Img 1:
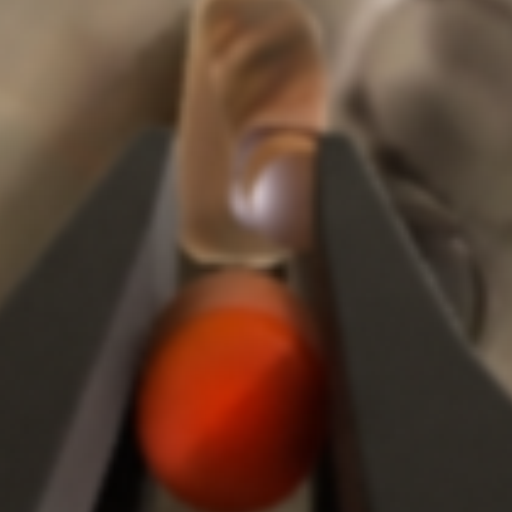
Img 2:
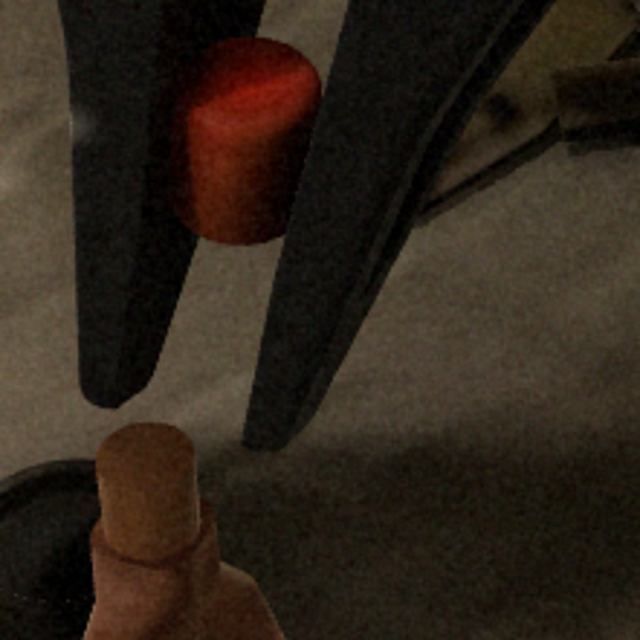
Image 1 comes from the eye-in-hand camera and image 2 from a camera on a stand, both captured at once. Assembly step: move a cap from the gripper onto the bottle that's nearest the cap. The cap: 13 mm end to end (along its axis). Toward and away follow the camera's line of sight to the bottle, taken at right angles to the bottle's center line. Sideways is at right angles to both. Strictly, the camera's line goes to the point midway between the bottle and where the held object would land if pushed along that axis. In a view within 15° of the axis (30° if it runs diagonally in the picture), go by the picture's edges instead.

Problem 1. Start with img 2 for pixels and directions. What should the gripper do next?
Swing the cap's tail end 5 deg left and 8 deg farther from the camera, pivoting on its leading end. Move the cap 10 mm left and 1 mm closer to the camera. Then slide it straight on.
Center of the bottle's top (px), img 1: (301,200)
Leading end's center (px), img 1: (235,359)
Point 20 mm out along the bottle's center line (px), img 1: (342,258)
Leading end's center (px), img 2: (241,198)
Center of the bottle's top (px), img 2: (144,455)
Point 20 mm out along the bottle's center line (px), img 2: (127,292)
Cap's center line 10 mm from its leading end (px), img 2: (247,111)
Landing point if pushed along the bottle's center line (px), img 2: (255,438)
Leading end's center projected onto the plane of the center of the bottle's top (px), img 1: (201,252)
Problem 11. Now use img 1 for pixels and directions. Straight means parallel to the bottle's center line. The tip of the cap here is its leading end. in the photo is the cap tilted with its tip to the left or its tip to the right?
right
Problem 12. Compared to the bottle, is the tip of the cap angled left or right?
Right.
